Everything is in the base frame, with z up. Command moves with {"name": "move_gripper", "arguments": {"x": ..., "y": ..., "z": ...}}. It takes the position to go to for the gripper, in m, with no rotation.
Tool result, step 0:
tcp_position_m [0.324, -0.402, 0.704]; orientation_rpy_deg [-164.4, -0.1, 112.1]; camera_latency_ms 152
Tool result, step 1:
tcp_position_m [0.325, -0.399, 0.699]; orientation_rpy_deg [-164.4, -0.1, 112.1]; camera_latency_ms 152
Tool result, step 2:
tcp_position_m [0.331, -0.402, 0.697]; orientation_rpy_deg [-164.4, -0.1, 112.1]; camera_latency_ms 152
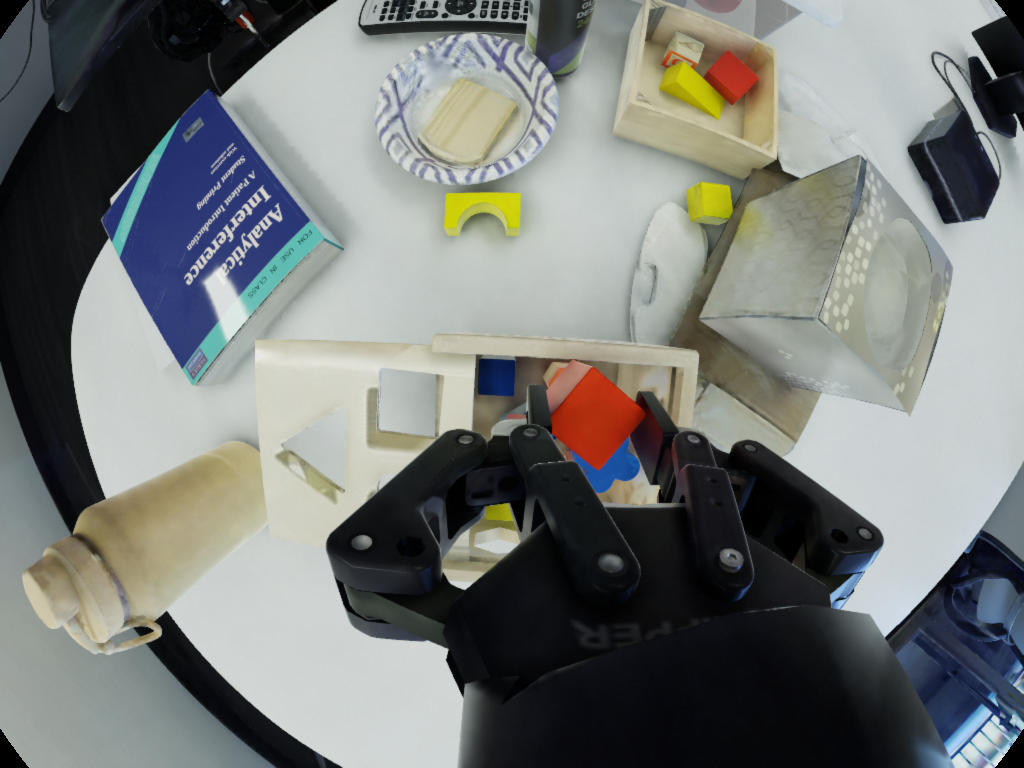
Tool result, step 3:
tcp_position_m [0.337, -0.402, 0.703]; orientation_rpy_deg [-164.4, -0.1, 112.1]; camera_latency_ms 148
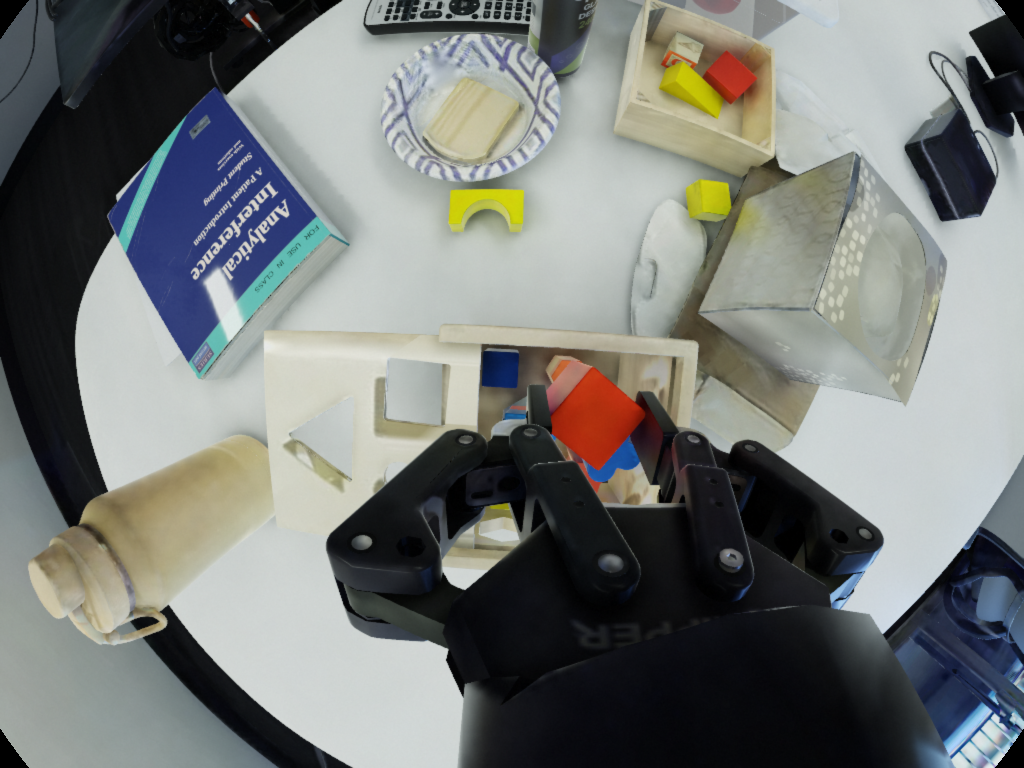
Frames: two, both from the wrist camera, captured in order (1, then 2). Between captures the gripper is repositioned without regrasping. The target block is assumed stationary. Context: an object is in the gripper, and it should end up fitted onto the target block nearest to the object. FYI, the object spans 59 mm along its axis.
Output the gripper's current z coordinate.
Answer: 0.703
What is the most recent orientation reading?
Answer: [-164.4, -0.1, 112.1]
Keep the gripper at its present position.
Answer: {"name": "move_gripper", "arguments": {"x": 0.337, "y": -0.402, "z": 0.703}}
